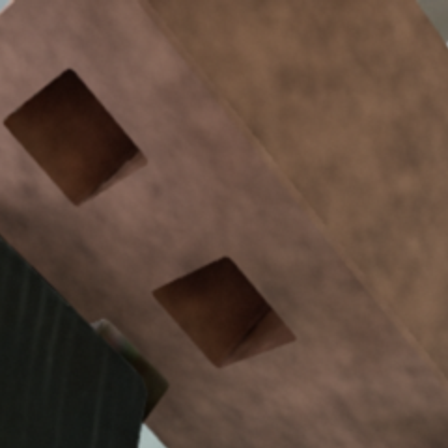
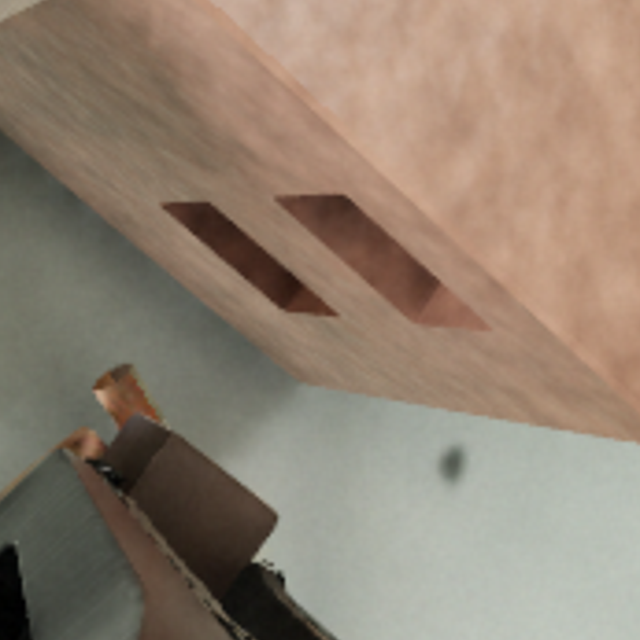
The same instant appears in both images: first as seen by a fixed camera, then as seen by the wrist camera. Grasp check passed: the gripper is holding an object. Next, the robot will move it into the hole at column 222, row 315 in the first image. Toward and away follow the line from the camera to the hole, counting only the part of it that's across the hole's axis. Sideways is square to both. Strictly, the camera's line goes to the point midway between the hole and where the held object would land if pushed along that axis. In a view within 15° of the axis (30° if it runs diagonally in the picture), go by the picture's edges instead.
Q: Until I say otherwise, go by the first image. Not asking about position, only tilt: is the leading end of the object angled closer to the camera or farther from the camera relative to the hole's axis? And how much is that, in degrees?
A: 1 degree closer
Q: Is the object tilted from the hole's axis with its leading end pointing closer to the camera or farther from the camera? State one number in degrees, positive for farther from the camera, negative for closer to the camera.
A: -1
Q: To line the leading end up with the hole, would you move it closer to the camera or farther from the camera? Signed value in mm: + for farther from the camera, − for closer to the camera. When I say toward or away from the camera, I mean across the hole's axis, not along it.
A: 6.3
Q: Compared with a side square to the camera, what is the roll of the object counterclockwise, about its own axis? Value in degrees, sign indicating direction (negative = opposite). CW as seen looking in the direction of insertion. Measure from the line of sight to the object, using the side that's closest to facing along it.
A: -17
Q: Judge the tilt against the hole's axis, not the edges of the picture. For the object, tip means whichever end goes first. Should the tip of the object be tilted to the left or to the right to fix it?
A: The tip should be tilted to the right.
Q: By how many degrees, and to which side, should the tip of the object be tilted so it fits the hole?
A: 4° to the right
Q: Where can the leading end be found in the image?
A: [107, 361]
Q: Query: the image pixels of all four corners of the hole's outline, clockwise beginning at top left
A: [149, 292], [227, 254], [298, 339], [217, 369]
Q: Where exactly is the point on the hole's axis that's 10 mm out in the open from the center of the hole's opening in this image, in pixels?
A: [165, 378]
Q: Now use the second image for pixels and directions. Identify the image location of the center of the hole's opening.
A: [248, 259]
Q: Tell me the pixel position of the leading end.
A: [209, 461]
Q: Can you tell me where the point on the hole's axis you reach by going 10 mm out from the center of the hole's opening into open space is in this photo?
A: [178, 354]
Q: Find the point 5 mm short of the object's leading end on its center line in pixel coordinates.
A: [171, 512]
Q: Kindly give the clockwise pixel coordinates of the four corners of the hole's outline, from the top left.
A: [157, 203], [208, 200], [342, 317], [283, 311]
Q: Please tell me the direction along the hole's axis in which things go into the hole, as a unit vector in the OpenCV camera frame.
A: [0.56, -0.77, 0.30]
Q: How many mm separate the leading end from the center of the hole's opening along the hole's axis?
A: 16.3 mm
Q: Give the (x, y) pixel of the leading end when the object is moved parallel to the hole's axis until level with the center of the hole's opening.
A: [324, 298]
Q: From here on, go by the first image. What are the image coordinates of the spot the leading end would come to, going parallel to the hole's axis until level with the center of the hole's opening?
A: [207, 255]
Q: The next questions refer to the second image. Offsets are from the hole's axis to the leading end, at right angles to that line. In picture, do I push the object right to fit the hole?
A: No
